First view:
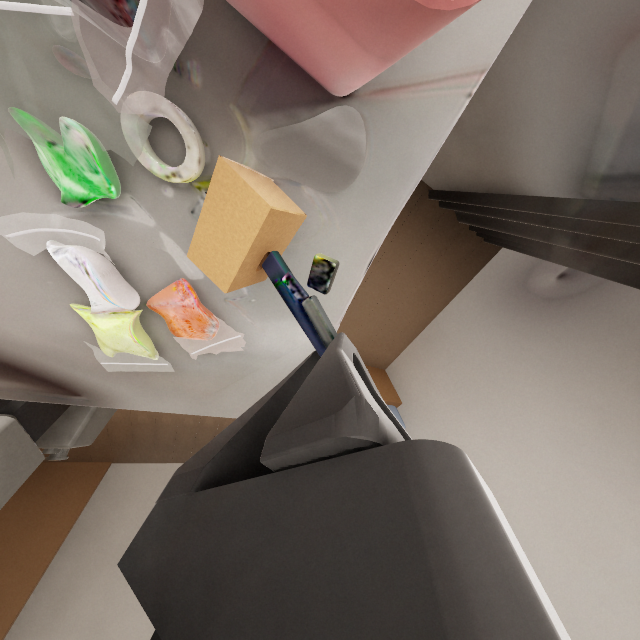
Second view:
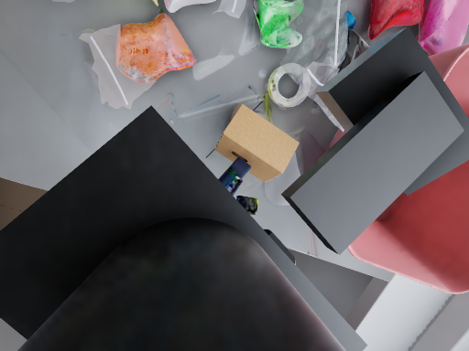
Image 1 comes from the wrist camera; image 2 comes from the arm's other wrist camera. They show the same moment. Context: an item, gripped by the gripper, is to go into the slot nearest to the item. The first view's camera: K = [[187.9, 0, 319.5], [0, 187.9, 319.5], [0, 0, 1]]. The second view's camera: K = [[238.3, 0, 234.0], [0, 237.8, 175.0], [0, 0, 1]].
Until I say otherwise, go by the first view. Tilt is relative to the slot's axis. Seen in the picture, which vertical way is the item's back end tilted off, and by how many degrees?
Down, 13°
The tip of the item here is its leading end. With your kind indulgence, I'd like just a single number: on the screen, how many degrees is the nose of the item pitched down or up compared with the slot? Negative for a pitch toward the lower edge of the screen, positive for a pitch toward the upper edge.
+13°
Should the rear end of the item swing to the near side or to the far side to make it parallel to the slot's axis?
far side
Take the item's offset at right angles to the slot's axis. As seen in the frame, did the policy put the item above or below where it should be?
Above
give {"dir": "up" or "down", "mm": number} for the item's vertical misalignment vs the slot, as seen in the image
{"dir": "up", "mm": 4}
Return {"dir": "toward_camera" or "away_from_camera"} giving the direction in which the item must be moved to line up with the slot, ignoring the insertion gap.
{"dir": "away_from_camera"}
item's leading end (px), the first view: [268, 257]
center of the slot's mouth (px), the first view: [263, 261]
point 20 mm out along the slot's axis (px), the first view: [287, 284]
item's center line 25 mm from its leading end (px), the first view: [291, 293]
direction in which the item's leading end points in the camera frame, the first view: [-0.53, -0.85, 0.03]
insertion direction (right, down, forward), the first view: [-0.71, -0.70, -0.02]
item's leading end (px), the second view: [244, 162]
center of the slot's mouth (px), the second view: [239, 157]
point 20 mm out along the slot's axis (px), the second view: [227, 176]
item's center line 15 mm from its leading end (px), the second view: [234, 174]
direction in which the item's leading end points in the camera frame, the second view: [0.59, -0.66, 0.47]
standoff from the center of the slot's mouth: 2 mm
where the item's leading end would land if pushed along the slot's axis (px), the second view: [246, 160]
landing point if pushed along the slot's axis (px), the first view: [265, 254]
